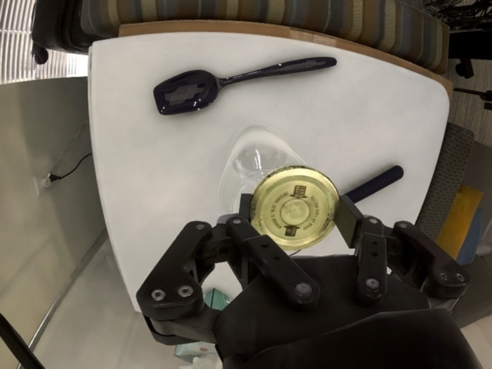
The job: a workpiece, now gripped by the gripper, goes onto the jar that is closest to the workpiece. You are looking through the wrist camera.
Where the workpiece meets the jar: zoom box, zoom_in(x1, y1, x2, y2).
zoom_in(170, 130, 370, 330)
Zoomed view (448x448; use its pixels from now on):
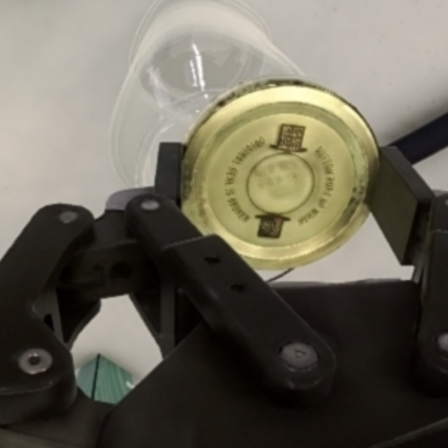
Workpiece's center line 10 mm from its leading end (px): [281, 185]
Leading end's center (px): [276, 170]

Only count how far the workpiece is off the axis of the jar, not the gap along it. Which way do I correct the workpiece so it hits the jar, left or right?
left
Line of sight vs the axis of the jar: 31°

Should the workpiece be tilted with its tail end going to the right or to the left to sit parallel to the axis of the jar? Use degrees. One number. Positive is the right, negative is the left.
1

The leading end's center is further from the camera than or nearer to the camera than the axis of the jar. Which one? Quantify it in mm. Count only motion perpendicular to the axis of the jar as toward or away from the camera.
4.6 mm nearer
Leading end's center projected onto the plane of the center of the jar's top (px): [273, 161]

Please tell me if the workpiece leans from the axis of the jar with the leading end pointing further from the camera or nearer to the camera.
Further
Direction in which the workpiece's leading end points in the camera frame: [0.03, -0.36, 0.93]
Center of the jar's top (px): [221, 186]
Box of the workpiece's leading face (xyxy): [177, 73, 372, 253]
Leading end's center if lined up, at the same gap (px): [223, 197]
